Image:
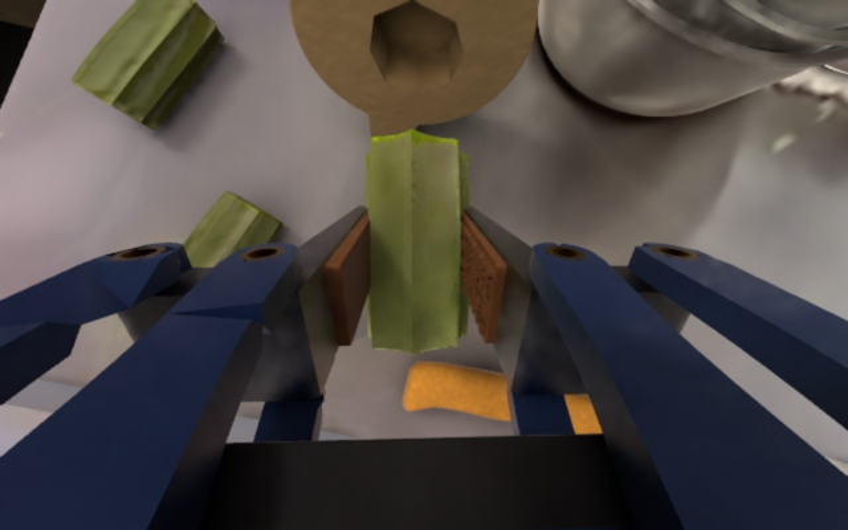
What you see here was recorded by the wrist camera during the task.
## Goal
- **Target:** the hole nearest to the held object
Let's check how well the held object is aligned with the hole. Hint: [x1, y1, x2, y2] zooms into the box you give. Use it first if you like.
[160, 0, 670, 510]
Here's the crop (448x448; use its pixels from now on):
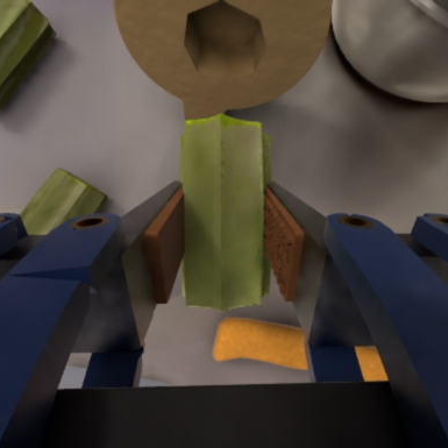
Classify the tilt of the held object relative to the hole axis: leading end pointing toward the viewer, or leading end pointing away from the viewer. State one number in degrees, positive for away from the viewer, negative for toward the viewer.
-6
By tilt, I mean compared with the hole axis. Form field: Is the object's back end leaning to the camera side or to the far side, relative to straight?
The back end leans 6° to the far side.
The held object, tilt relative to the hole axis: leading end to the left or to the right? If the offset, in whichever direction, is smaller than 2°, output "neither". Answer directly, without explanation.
neither
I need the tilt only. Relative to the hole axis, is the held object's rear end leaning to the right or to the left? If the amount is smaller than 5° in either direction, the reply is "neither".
neither
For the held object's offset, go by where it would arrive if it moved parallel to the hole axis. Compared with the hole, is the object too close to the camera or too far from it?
Too close
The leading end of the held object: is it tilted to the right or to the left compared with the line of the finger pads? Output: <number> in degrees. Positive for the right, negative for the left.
0
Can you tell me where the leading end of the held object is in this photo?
(223, 134)
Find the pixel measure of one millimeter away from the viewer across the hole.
1.8
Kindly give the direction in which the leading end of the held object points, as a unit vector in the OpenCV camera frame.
[0.00, -1.00, -0.02]
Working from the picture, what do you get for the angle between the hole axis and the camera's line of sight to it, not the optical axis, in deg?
46°
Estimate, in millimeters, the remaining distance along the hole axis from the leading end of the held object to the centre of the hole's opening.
51.9 mm
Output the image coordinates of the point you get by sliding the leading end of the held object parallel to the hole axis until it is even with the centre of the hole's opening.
(225, 24)
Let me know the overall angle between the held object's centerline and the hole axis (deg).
6°
